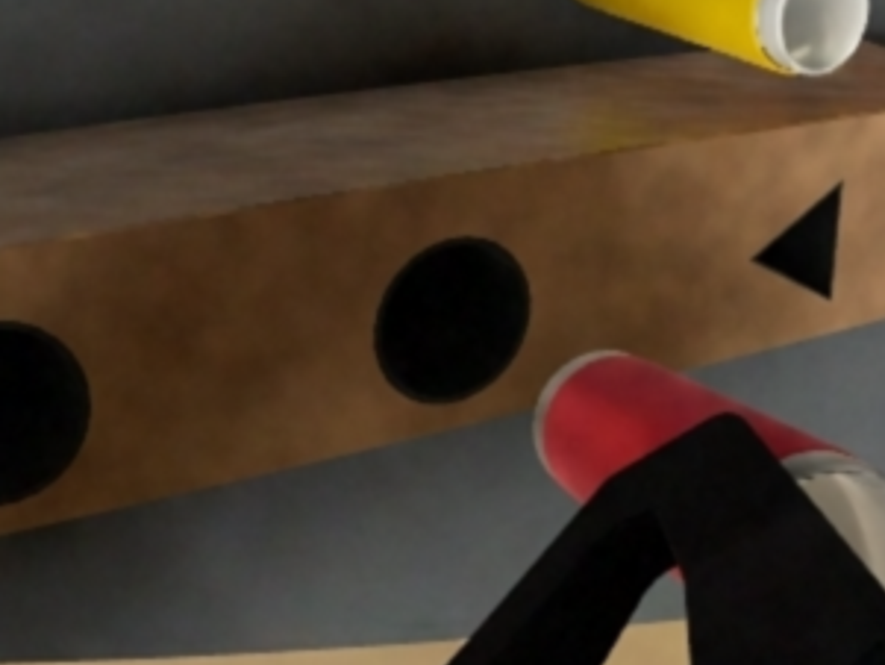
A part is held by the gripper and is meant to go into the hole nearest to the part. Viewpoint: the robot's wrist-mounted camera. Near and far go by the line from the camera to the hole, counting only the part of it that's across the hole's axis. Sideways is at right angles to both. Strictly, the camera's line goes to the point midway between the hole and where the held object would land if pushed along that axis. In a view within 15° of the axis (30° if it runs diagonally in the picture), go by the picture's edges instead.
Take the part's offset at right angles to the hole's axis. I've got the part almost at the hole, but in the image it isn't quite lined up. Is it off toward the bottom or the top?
top
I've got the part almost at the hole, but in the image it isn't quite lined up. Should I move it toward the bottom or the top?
bottom
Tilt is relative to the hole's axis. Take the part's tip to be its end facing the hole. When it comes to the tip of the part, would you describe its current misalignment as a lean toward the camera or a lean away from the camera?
Away
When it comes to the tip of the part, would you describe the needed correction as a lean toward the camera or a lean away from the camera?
Toward
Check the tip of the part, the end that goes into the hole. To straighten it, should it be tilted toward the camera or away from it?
Toward the camera
